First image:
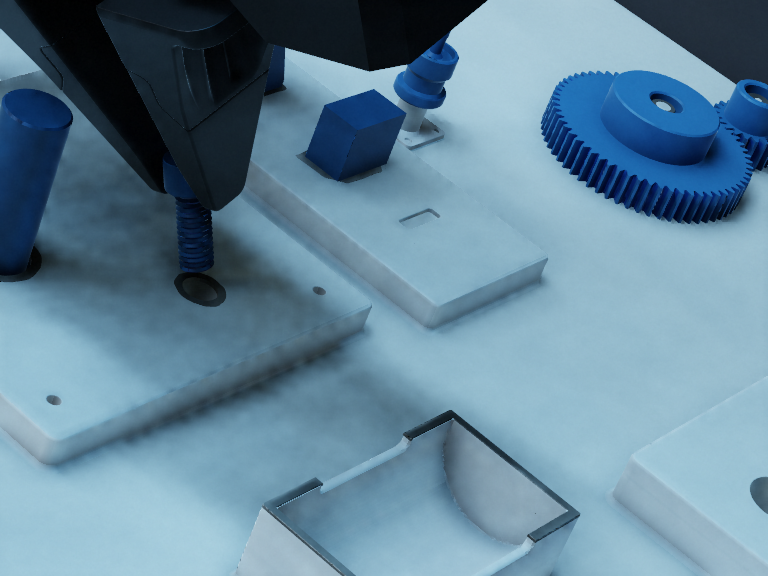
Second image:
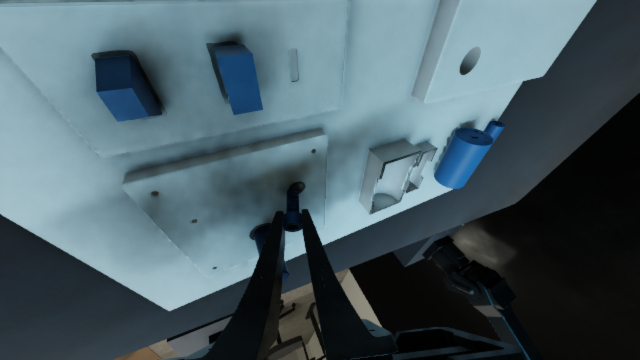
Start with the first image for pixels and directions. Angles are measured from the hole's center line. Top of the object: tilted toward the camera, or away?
Away
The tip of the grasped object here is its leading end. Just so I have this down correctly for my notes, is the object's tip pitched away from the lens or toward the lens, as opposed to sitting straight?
Toward
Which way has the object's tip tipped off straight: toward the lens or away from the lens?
Toward the lens, by 5°.
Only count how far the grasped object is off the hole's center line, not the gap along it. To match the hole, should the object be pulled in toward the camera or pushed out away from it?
Pulled in
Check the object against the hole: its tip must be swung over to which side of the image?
Left
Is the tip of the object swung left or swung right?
It's swung right.
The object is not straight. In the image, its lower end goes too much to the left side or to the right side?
right
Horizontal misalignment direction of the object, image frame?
left
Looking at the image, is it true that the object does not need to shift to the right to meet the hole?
No
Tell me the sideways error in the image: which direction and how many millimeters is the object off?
Left, 2.8 mm
